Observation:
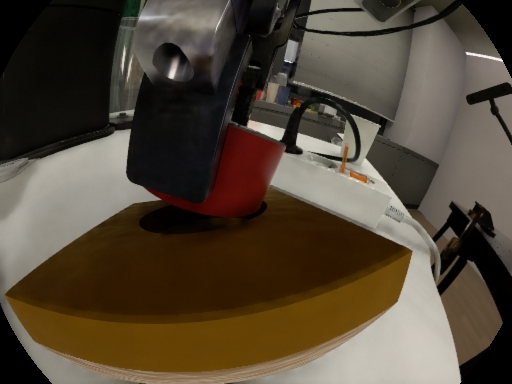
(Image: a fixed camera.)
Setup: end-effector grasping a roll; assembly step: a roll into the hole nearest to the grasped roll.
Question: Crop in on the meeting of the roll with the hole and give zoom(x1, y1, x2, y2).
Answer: zoom(80, 10, 350, 280)
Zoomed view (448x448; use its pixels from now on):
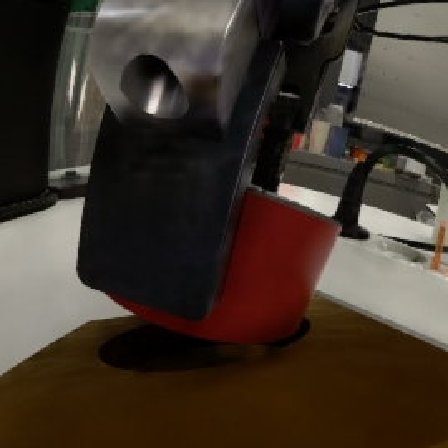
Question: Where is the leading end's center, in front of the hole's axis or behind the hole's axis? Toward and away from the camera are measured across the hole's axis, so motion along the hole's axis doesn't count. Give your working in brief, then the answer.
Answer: Leading end at (195, 282), hole at (203, 332)
Gap along the axis ≈ 12.9 mm
Pushed straight in, it lands at (202, 335)
Its miss has a component of 3.1 px toward the viewer
Scale that way ≈ 0.98 px/mm
Offset = 3.1 / 0.98 = 3.2 mm
=> In front
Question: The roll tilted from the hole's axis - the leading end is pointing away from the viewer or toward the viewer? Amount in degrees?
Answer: 18 deg away
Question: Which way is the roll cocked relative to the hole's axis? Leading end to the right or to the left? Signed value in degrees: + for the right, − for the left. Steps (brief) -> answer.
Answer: Leading end at (195, 282)
10 mm back along its center line: (208, 242)
If it were straight, that would be at (191, 239)
The difference has a component of 17.1 px to the right
At about 4.34 px/mm, that's 17.1 / 4.34 = 3.9 mm
Its back end leans asin(3.9 / 10) = 23° that way, so its leading end points to the left
=> -23
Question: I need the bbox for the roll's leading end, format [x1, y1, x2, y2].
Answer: [85, 241, 298, 345]
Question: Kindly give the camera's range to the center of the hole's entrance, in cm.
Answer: 8.1 cm
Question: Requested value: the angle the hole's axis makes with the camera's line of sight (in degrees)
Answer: 76
